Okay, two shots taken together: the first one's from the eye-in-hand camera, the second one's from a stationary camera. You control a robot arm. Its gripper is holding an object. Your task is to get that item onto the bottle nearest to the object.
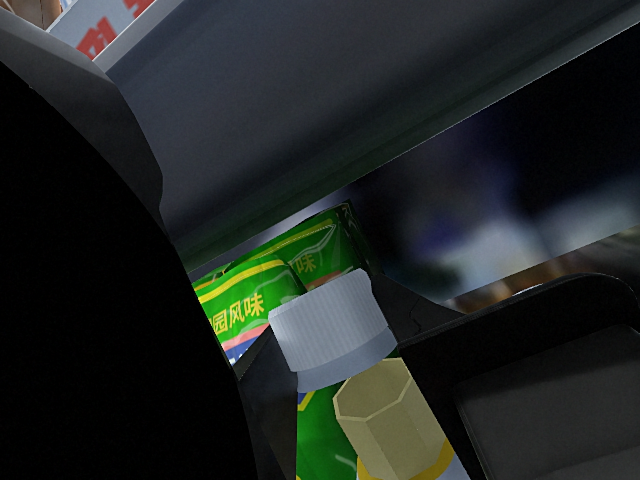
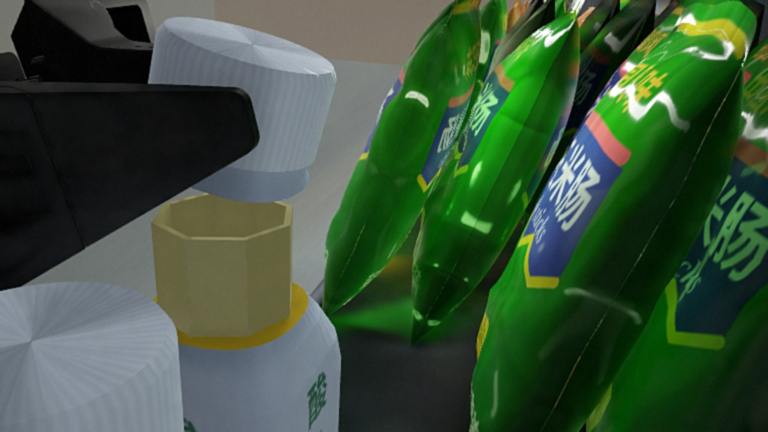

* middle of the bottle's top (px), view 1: (372, 386)
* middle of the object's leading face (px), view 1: (348, 362)
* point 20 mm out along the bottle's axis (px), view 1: (343, 336)
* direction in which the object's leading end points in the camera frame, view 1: [0.43, 0.89, -0.14]
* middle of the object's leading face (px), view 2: (226, 161)
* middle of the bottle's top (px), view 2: (225, 213)
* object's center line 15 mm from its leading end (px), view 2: (240, 97)
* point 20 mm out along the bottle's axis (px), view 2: (222, 125)
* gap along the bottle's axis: 11.2 mm
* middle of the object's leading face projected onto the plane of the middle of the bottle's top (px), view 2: (228, 209)
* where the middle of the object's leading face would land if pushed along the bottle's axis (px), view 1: (364, 390)

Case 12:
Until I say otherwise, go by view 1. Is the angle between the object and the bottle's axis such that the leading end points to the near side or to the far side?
near side

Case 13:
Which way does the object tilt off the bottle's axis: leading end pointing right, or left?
left

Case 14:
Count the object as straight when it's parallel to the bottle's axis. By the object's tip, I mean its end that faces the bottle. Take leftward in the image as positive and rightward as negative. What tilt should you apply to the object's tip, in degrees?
-5°

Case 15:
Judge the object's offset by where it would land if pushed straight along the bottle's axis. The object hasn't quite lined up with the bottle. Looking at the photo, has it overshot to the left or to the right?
It has overshot to the left.

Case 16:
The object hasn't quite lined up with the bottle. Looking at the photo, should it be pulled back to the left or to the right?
It should be pulled back to the right.
